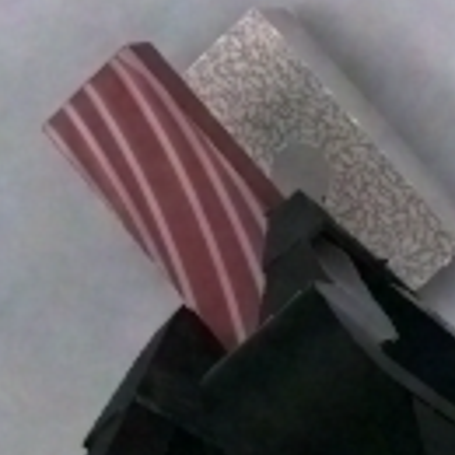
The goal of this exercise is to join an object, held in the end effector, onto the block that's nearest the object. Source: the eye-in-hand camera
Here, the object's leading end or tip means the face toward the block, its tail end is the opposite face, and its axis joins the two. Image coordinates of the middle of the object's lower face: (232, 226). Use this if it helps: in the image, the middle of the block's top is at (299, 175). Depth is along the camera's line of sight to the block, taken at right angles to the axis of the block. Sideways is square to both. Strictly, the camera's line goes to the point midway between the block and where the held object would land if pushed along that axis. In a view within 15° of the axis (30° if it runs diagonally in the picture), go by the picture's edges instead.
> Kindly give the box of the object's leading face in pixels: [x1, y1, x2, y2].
[65, 36, 413, 422]
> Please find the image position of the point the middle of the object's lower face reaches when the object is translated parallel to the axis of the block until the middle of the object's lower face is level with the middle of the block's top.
(288, 192)
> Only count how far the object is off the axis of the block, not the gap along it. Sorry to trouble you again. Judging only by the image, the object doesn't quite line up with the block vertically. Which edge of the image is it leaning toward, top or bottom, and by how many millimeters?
Bottom, 2.2 mm
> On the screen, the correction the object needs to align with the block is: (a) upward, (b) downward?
(a) upward
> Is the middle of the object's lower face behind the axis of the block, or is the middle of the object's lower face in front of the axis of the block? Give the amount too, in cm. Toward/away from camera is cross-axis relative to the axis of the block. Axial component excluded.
Behind, 0.44 cm
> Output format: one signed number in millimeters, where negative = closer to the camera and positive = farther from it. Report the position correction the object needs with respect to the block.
-4.4
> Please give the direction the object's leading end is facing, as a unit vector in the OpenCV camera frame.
[0.26, -0.03, 0.96]
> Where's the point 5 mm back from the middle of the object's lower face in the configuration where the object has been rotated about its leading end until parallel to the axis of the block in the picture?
(222, 232)
